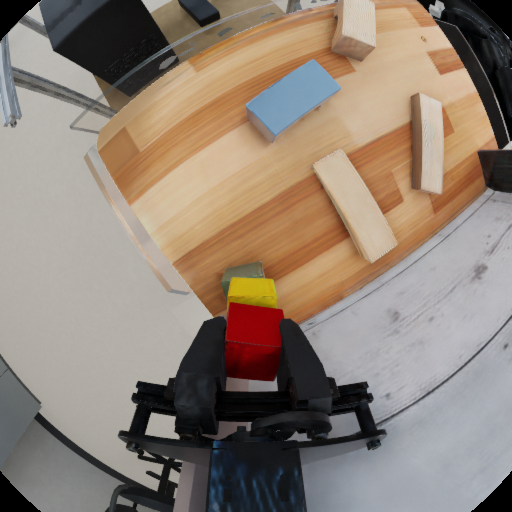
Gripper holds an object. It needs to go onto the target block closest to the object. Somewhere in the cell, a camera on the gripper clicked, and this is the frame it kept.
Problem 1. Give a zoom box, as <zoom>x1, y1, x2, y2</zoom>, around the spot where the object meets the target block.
<zoom>180, 280, 310, 410</zoom>
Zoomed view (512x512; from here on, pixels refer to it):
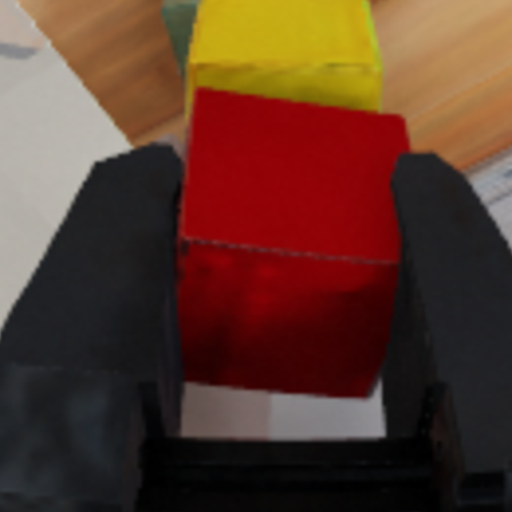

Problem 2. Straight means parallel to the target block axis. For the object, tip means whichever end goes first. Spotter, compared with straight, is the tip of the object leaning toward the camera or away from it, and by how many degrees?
Toward the camera, 8°

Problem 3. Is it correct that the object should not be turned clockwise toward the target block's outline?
Yes

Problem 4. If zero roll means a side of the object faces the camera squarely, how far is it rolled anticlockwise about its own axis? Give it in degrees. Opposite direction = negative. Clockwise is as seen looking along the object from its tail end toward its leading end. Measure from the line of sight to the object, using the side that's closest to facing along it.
-11

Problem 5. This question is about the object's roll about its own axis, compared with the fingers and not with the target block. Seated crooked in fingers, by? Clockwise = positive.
+10°

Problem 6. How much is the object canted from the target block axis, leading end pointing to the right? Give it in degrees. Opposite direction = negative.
0

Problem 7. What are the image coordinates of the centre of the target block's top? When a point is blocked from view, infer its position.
[282, 151]

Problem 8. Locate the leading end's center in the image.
[282, 175]

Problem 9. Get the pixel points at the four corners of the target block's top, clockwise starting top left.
[185, 61], [386, 68], [370, 229], [187, 223]

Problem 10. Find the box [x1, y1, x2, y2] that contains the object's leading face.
[170, 84, 405, 250]

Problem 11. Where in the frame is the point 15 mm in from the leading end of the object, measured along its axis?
[283, 249]

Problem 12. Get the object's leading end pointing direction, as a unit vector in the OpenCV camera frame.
[-0.02, -0.42, 0.91]

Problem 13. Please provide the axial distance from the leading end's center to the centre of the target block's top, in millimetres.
6.1

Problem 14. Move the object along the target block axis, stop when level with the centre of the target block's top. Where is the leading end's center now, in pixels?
[282, 152]
